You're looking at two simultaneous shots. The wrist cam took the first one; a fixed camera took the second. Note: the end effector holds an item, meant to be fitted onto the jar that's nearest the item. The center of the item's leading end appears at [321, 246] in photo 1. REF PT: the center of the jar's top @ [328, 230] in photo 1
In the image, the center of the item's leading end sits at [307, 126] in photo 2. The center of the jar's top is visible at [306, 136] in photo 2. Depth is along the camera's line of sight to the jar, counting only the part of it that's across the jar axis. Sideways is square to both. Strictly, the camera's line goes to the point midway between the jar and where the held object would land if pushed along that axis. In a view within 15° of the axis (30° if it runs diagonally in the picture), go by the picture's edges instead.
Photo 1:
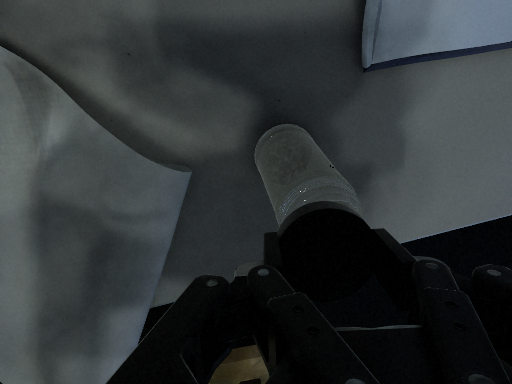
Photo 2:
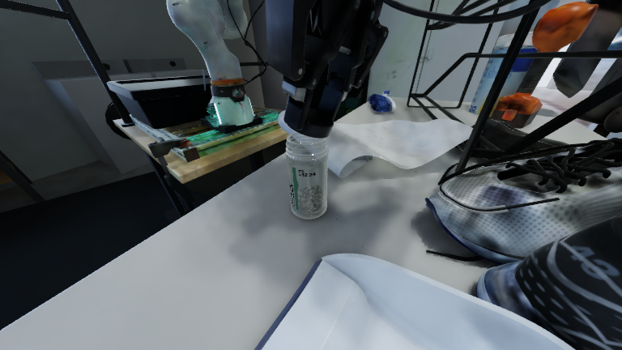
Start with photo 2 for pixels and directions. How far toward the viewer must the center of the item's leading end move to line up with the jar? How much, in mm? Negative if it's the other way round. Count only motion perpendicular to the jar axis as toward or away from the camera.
6.8

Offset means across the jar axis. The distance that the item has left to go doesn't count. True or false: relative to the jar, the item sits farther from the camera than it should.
True

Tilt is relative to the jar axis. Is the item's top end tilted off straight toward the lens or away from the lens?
Toward the lens, 5 degrees.

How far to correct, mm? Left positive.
2.0 mm
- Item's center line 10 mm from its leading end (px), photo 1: [325, 255]
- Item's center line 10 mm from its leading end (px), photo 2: [310, 117]
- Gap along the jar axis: 8.8 mm
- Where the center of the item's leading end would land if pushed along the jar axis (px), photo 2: [308, 134]
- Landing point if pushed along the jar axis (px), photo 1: [316, 235]
